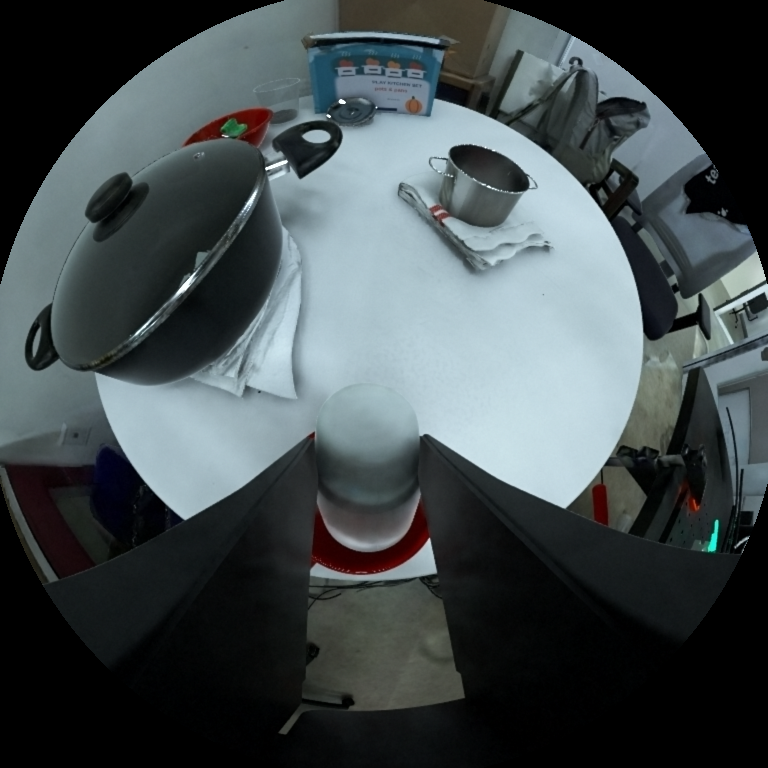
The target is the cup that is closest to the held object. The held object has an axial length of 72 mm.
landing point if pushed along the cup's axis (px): (367, 500)
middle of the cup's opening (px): (359, 502)

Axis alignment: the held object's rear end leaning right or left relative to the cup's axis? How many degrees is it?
1 degree left
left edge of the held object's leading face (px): (321, 506)

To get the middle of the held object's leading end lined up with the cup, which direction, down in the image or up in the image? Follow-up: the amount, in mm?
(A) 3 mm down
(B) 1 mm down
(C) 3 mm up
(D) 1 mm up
B

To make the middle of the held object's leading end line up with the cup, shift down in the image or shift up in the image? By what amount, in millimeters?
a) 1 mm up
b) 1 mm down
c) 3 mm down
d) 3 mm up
b
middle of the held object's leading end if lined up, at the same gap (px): (359, 509)
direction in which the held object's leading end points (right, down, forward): [-0.06, 0.64, 0.77]
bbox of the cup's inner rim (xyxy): [286, 428, 433, 568]

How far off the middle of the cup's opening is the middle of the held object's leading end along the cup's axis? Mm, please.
Can't tell exactly from nearly end-on: roughly 4 to 20 mm. A side view would settle it.

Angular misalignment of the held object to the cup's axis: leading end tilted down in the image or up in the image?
down

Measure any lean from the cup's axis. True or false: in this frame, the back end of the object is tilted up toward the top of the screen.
True
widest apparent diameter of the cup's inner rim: 148 px
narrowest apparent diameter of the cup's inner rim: 139 px
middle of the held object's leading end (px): (367, 507)
